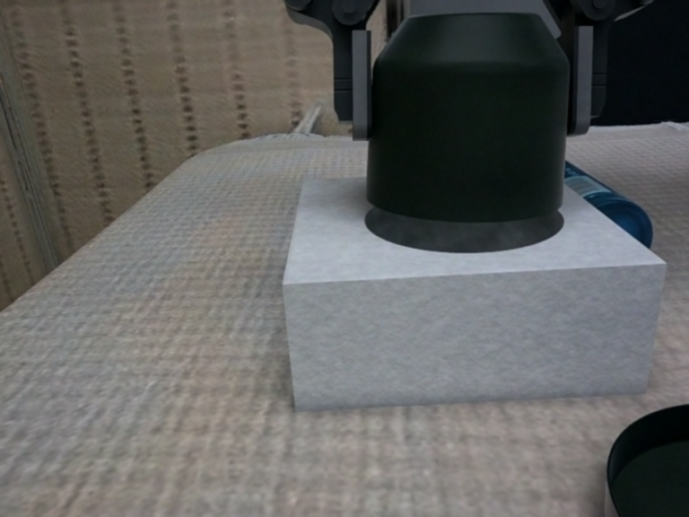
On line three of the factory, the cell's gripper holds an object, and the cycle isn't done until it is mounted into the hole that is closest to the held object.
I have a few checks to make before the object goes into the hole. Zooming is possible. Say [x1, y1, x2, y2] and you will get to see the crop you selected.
[230, 0, 660, 430]
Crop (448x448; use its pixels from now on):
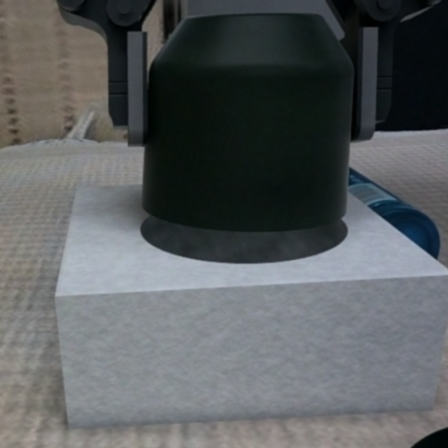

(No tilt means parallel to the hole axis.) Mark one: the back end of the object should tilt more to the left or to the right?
left

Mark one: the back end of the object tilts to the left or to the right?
right

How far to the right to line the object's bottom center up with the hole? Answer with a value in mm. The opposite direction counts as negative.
0.1

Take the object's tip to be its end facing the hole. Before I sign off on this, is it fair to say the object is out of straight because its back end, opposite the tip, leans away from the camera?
Yes

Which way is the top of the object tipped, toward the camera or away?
away

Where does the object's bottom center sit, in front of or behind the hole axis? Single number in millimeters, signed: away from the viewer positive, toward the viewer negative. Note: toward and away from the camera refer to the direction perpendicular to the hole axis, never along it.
1.5

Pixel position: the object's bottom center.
(241, 204)

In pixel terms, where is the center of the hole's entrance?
(240, 225)

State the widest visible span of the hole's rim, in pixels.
207

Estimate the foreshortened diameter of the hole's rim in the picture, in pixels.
67

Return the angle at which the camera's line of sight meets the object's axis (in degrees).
76

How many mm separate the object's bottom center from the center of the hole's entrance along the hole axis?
8.1 mm

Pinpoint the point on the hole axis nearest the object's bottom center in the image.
(241, 205)

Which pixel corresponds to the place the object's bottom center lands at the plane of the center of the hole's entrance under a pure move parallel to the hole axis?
(240, 224)

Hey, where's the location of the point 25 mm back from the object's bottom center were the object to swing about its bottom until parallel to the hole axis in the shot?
(242, 138)
